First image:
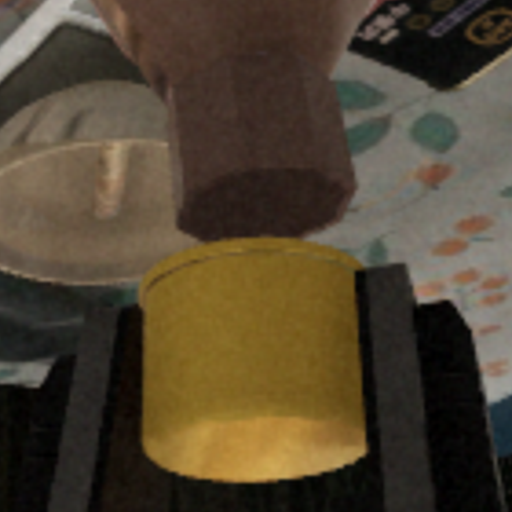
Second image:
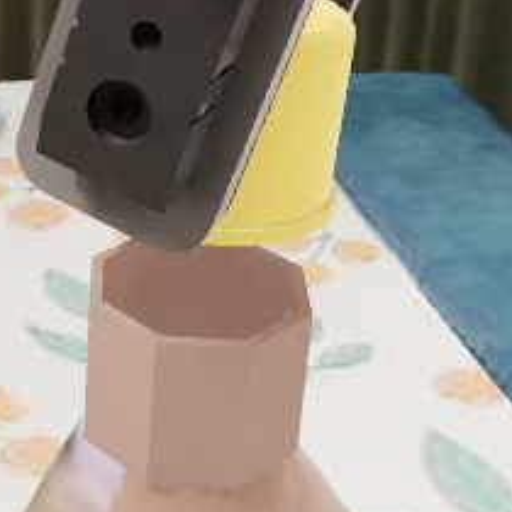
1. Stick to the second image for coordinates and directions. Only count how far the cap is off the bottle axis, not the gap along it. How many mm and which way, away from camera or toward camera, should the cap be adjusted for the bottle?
4.5 mm toward the camera.

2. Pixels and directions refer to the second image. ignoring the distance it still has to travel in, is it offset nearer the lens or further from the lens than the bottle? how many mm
further from the lens, 4.5 mm

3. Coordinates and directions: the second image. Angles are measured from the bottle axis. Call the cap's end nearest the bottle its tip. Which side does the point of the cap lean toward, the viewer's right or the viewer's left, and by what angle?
The viewer's left, 3°

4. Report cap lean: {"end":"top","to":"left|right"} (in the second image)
{"end":"top","to":"right"}

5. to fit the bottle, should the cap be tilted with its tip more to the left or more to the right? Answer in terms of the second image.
right

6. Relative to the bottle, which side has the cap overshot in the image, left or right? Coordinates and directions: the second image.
Left

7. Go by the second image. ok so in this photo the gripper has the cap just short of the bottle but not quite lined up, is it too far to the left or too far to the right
too far to the left

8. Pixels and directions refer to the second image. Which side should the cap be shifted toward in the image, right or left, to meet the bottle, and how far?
Right, 1.4 mm

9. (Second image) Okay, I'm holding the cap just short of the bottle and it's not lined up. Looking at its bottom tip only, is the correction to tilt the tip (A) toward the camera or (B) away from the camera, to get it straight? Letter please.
B

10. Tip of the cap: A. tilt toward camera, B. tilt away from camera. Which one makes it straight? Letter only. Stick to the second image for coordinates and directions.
B
